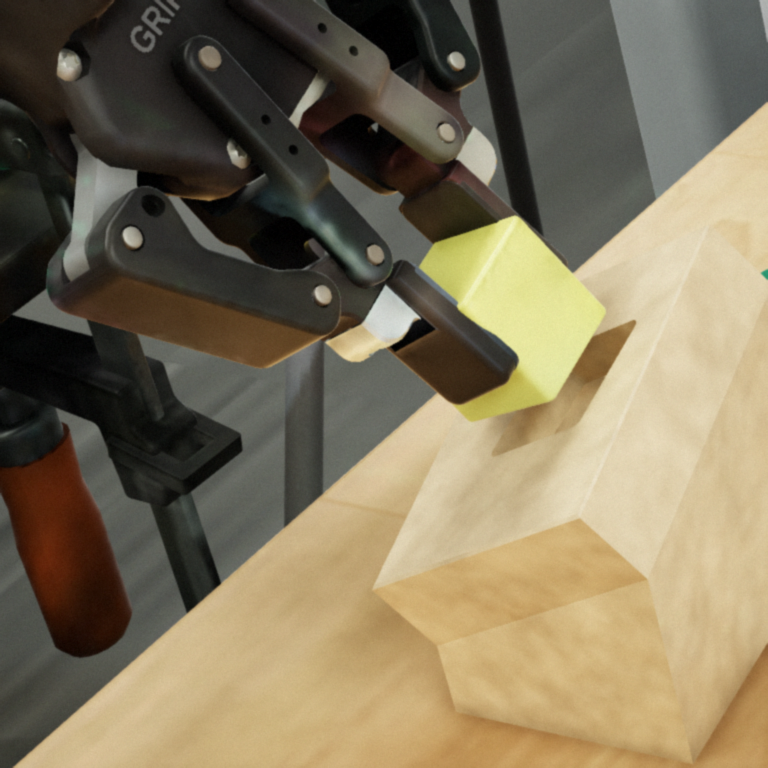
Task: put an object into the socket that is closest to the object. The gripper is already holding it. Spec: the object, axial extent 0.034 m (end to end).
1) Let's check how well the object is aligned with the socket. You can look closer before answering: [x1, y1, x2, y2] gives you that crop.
[340, 160, 730, 550]
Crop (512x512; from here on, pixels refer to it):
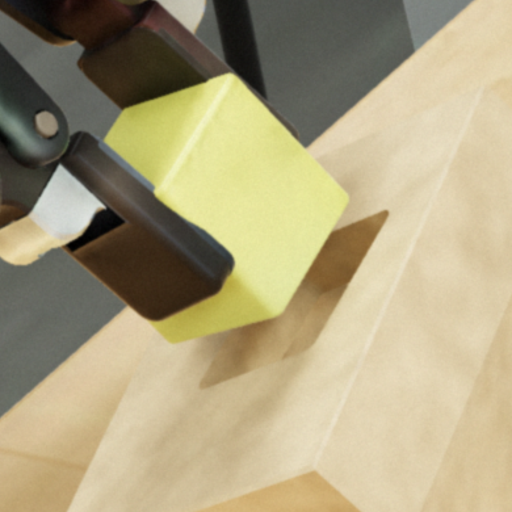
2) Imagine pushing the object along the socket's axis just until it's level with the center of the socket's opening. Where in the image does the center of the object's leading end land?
[292, 301]
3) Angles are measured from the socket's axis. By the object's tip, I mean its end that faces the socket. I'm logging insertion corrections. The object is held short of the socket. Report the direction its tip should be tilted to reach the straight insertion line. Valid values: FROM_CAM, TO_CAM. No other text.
TO_CAM
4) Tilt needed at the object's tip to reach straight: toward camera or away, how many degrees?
Toward, 5°
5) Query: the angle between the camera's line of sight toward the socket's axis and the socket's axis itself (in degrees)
67°
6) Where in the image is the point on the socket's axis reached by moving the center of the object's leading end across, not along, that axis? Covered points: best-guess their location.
[261, 271]
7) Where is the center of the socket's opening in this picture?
[293, 300]
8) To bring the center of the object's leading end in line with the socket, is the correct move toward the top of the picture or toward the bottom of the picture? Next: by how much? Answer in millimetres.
Up, 0.2 mm
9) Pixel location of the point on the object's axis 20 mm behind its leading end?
[190, 199]
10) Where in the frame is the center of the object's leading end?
[260, 272]
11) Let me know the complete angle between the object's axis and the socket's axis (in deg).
6°
